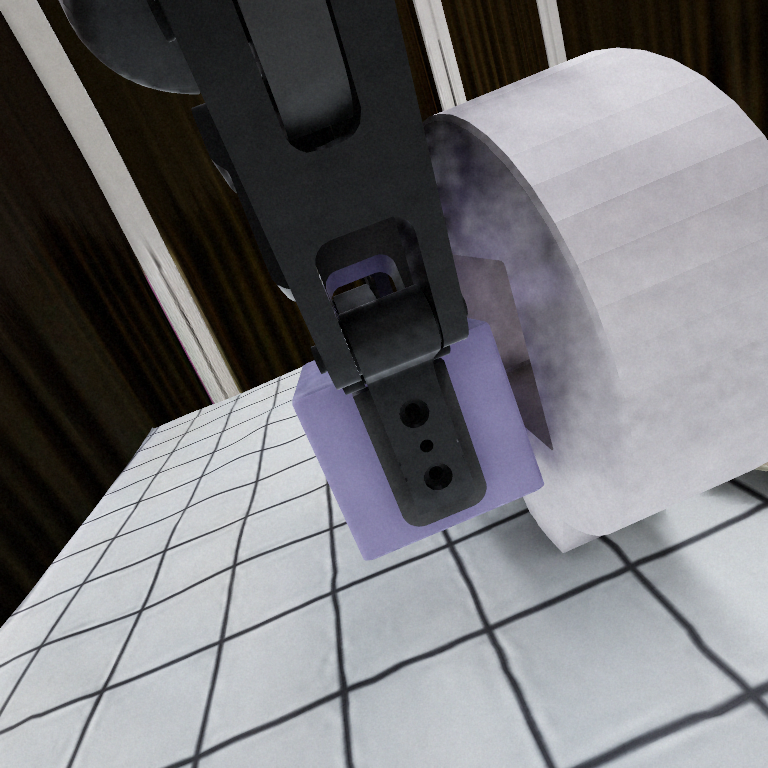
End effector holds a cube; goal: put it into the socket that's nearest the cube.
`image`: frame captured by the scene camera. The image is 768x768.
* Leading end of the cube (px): (484, 386)
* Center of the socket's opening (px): (486, 339)
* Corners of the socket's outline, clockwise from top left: (433, 251), (504, 261), (554, 452), (476, 384)
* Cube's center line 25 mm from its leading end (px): (408, 418)
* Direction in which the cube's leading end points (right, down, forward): [0.92, -0.39, 0.03]
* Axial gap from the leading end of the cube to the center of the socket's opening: 4.1 mm
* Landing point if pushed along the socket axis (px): (497, 380)
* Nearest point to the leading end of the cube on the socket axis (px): (473, 345)

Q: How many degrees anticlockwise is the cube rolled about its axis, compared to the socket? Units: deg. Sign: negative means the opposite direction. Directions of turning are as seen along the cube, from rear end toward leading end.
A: 7

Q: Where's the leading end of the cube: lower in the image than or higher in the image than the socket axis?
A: Lower

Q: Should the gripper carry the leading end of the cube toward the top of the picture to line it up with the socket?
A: Yes

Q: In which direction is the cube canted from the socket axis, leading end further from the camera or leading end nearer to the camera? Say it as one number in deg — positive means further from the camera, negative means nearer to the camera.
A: 0

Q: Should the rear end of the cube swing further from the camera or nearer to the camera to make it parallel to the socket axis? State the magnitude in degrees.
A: 0 deg

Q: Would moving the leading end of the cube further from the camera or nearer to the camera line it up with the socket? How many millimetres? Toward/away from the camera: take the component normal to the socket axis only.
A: 7.1 mm nearer

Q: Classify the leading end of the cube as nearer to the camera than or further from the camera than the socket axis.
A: Further
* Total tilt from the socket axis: 0 deg
